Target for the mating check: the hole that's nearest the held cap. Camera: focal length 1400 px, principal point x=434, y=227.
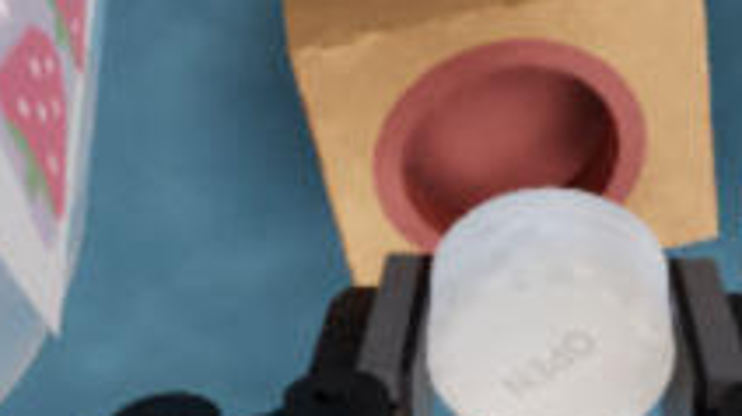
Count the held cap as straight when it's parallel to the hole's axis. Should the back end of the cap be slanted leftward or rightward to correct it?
It should be slanted rightward.

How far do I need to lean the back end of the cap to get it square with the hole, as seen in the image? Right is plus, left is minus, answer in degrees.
11°

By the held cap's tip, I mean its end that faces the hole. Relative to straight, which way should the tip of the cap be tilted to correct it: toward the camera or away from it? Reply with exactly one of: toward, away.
toward

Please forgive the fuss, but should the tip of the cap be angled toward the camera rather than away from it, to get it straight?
Yes

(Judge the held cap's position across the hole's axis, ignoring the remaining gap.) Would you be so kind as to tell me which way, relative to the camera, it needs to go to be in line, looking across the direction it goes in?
Toward the camera
